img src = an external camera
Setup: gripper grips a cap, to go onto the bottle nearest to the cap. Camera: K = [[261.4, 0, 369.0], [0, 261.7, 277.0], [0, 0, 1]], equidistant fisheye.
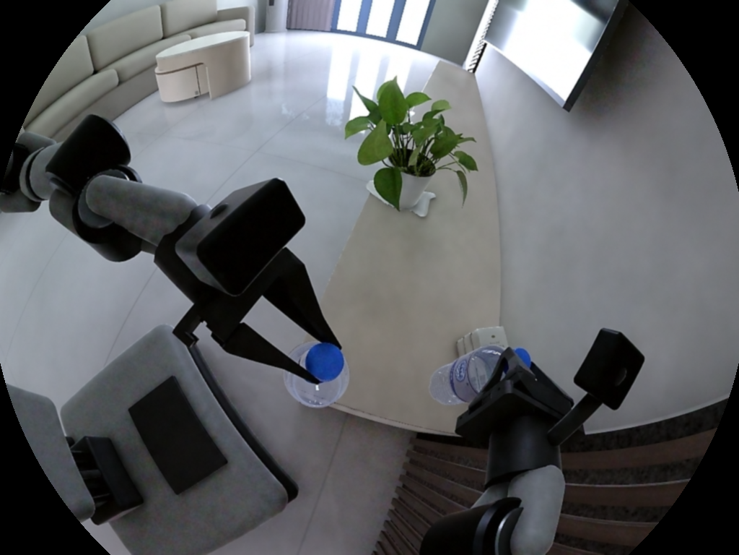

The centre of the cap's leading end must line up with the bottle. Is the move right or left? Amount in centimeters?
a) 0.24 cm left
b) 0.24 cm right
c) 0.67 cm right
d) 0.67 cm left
d

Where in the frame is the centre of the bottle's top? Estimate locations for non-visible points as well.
[315, 363]

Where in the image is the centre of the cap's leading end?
[324, 363]

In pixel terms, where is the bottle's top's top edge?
[316, 348]

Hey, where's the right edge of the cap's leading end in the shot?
[342, 364]

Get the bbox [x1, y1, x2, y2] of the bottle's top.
[299, 348, 331, 379]

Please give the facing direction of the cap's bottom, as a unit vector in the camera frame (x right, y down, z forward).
[-0.24, 0.46, 0.86]

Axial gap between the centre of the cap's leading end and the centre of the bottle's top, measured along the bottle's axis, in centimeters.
Can't tell exactly when looking along the axis: about 0.00 to 1.40 cm. A look from the side would settle it.

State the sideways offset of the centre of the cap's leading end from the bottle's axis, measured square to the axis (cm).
0.67
